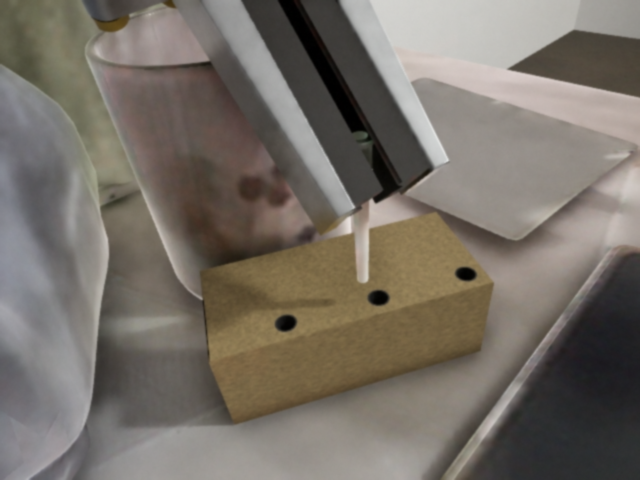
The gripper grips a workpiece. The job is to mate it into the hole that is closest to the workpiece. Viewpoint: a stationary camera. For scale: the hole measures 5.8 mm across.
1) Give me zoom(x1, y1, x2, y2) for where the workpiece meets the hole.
zoom(270, 170, 450, 350)
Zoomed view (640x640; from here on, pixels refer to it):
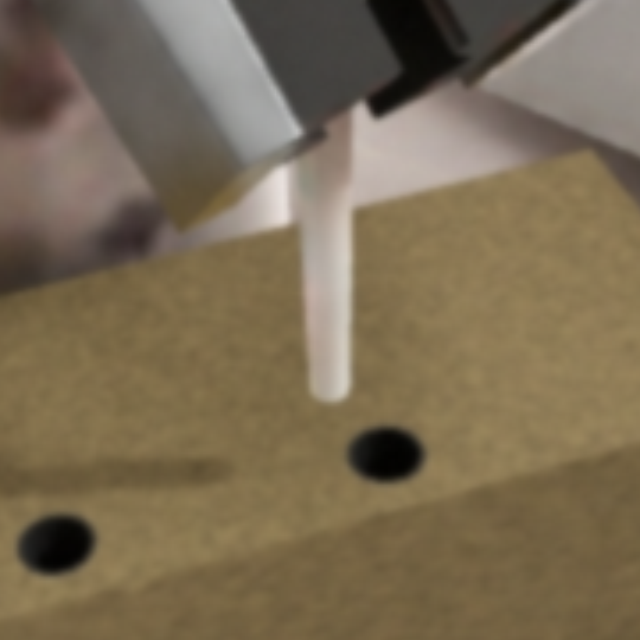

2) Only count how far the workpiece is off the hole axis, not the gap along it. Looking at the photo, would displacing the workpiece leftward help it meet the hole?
No

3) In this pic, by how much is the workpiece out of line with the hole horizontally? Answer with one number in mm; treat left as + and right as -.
+5 mm

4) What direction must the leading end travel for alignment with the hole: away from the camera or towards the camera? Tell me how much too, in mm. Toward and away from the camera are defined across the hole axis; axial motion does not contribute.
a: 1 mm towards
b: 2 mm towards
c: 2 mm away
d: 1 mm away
d

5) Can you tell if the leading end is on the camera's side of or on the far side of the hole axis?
Camera's side

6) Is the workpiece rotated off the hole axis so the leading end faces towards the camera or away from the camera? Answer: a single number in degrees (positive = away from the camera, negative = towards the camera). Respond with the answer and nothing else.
+2.1
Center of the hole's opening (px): (385, 454)
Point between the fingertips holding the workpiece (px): (371, 69)
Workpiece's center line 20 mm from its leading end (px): (322, 207)
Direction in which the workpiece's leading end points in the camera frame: [0.09, 0.74, 0.66]
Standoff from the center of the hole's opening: 9 mm
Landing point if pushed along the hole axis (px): (334, 464)
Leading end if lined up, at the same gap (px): (384, 378)
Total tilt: 2.1°
